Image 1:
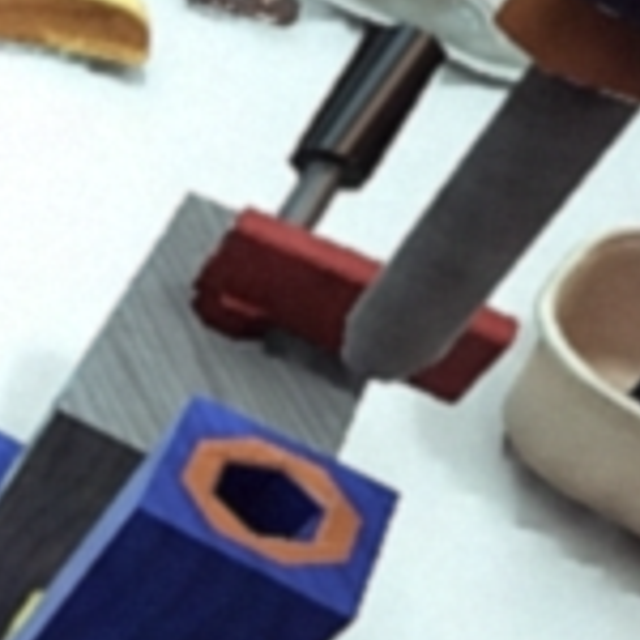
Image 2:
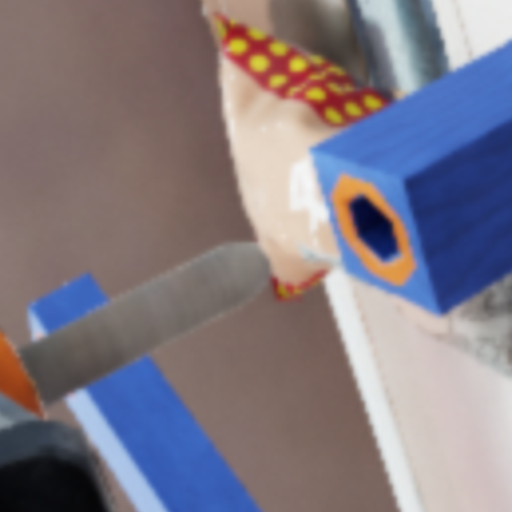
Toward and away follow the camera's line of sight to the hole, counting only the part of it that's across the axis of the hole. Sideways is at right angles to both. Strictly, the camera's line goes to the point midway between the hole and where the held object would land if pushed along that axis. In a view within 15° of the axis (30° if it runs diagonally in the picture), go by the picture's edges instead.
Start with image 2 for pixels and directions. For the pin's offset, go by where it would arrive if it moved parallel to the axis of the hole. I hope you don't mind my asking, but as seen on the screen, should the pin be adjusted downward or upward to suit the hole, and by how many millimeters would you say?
Downward, 4.6 mm
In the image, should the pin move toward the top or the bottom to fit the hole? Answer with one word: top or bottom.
bottom
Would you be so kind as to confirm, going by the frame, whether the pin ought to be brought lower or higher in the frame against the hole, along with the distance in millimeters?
Lower, 4.6 mm
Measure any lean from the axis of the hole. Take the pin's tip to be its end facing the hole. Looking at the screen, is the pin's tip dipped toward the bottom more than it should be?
Yes
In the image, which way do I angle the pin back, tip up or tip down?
Tip up
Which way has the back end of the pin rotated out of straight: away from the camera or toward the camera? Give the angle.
Away from the camera, 2°
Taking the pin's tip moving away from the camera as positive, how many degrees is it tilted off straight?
-2°
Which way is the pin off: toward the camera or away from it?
Toward the camera, 2.4 mm.
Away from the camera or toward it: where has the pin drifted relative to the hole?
Toward it
